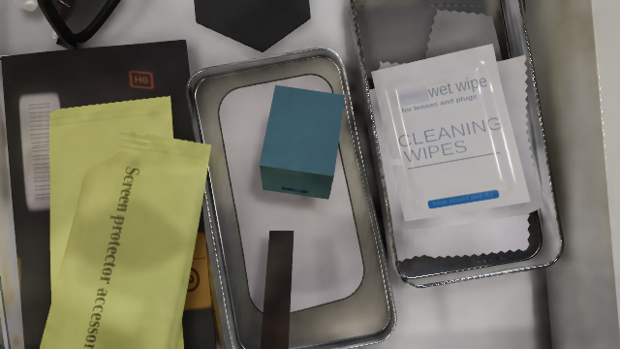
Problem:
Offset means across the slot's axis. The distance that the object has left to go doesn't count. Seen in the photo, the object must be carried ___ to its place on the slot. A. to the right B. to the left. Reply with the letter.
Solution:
A
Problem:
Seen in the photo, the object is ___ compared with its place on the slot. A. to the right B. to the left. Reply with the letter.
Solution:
B
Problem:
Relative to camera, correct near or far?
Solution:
Near
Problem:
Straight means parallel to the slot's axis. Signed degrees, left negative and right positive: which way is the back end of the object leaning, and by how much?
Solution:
+6°
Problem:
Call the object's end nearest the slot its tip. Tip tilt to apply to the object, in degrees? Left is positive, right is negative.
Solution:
-6°
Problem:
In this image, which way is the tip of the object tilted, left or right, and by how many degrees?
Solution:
Left, 6 degrees
